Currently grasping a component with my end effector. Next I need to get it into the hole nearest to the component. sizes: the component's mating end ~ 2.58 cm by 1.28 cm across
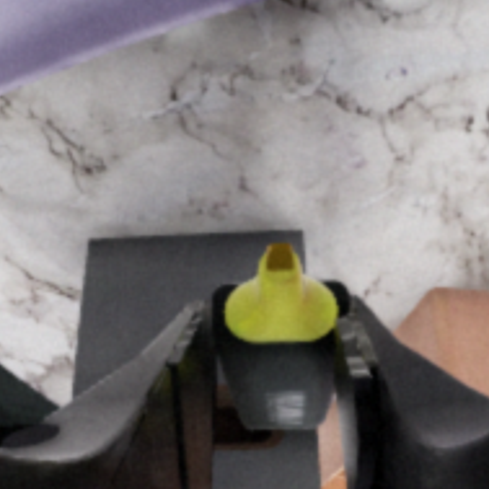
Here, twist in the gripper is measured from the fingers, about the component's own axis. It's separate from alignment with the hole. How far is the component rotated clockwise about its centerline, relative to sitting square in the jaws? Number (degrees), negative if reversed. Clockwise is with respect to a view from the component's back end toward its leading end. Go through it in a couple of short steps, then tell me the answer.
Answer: Across its leading end, its midline runs from [242, 412] to [323, 409]
Square in the fingers, that would run from [242, 412] to [323, 409]
So it's rolled about 0°
So: 0
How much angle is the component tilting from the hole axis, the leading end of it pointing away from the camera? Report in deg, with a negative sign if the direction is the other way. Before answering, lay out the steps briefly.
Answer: If it were straight, the component would be seen about 19° from end-on
It's seen about 15° from end-on
Its back end leans 19 - 15 = 4° towards the camera, so its leading end points away from the camera
So: 4
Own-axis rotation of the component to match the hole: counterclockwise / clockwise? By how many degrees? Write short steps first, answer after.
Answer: Across its leading end, its midline runs from [242, 412] to [323, 409]
Matched to the hole, that would run from [242, 412] to [323, 408]
So it's rolled about 0°
So: 0°
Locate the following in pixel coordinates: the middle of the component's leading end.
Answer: [283, 410]
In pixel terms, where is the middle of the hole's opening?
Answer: [221, 417]
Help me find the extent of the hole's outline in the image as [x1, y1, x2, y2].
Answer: [171, 388, 272, 445]
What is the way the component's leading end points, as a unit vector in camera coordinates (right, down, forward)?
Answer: [-0.01, 0.46, 0.89]
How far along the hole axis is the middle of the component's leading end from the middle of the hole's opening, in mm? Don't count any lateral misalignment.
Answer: 0.3 mm
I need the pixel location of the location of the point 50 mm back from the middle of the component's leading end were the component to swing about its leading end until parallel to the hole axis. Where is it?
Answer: [281, 341]
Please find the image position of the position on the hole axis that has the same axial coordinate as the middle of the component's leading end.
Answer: [221, 416]
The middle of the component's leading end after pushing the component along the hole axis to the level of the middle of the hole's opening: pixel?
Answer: [283, 411]
